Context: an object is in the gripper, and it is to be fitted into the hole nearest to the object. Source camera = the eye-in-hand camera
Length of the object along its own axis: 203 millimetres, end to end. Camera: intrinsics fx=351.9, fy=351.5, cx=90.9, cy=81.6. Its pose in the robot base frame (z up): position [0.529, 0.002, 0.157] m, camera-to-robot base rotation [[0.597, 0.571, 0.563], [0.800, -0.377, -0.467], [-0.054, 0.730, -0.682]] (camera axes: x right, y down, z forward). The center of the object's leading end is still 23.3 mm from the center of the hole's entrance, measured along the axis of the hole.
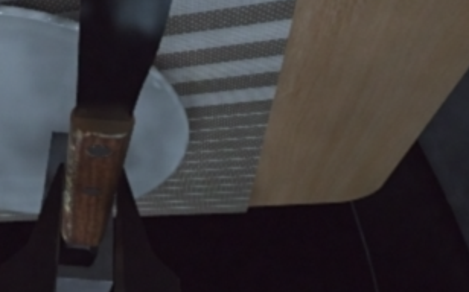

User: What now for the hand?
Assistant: Tilt the object's back end 5° to the far side, pivoting on its leading end. Shift the object 3.4 mm left. Then slide it straight in.
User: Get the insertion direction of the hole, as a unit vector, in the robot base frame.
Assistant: [0.75, -0.66, 0.00]
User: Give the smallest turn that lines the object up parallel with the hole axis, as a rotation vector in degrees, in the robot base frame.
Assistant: [-3, -3, 0]
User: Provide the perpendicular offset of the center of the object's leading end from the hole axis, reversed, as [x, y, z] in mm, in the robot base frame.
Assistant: [-2.2, -2.5, -0.5]
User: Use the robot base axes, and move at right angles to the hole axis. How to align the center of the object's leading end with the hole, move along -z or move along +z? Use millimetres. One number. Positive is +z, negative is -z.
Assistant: -0.5
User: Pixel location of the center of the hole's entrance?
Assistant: [73, 247]
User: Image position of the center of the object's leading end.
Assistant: [83, 232]
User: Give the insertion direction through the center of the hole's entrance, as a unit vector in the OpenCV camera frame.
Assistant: [-0.08, 0.68, 0.73]
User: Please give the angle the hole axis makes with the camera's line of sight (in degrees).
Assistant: 18°
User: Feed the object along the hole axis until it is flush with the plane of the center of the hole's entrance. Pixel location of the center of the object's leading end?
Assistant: [80, 248]
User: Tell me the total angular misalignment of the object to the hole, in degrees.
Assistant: 5°
